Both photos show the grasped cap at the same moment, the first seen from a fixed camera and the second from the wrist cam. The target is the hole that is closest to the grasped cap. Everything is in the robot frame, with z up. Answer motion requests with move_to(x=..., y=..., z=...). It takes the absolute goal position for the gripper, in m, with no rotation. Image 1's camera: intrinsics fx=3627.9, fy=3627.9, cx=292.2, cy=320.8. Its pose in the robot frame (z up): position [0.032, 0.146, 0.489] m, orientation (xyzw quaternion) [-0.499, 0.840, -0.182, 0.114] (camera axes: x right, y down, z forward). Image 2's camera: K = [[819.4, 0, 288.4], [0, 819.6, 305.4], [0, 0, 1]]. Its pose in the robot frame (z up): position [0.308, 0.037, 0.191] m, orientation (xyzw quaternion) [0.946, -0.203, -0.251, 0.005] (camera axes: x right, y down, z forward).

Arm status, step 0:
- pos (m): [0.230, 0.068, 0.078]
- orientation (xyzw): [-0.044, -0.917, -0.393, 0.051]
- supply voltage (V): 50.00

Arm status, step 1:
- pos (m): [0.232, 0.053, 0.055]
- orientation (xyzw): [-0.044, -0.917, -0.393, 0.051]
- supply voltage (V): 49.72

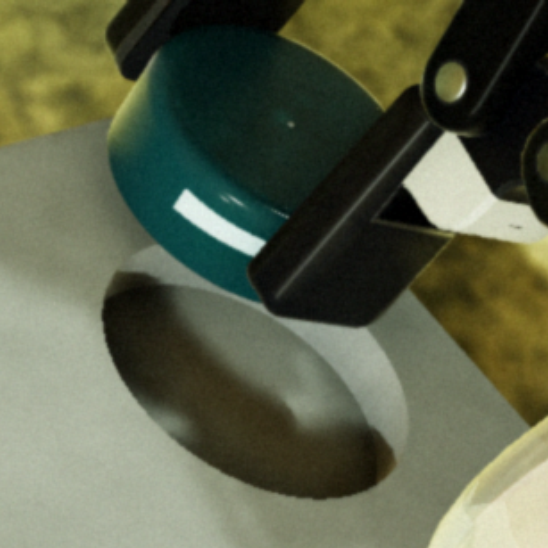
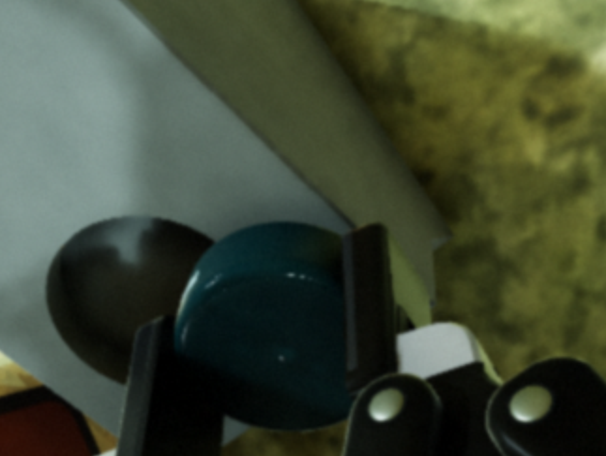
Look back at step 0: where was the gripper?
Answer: [0.230, 0.068, 0.078]
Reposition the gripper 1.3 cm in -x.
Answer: move_to(x=0.219, y=0.053, z=0.055)
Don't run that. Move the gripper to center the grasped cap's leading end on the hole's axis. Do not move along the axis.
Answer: move_to(x=0.207, y=0.062, z=0.064)
